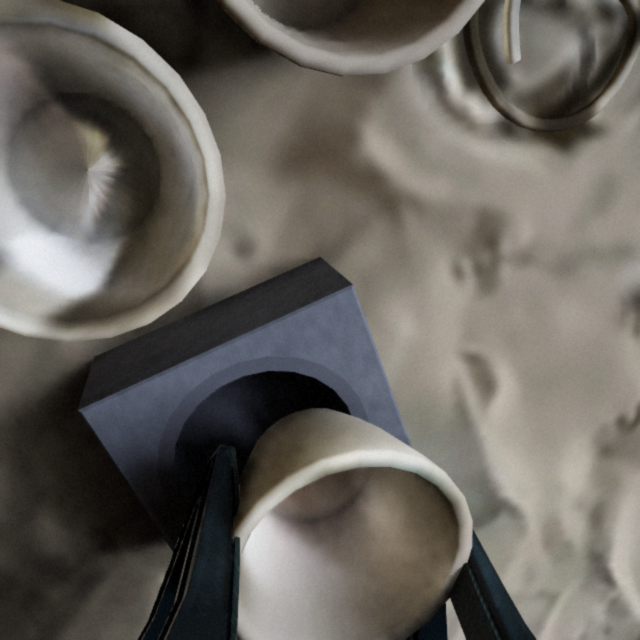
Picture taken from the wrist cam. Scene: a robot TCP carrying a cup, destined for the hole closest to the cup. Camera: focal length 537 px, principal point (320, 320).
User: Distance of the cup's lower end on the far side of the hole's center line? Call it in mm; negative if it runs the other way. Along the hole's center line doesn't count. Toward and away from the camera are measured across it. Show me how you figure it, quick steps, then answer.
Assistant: Leading end at (309, 459), hole at (268, 454)
Gap along the axis ≈ 1.2 mm
Pushed straight in, it lands at (308, 457)
Its miss has a component of 17.3 px farther from the camera
Scale that way ≈ 3.07 px/mm
Offset = 17.3 / 3.07 = 5.6 mm
Answer: 5.6
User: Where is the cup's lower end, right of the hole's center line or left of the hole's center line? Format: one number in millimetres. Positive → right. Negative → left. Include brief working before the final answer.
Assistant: Leading end at (309, 459), hole at (268, 454)
Gap along the axis ≈ 1.2 mm
Pushed straight in, it lands at (308, 457)
Its miss has a component of 35.6 px right
Scale that way ≈ 3.73 px/mm
Offset = 35.6 / 3.73 = 9.5 mm
Answer: 9.5
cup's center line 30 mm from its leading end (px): (340, 537)
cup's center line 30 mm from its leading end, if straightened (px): (341, 536)
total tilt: 1°
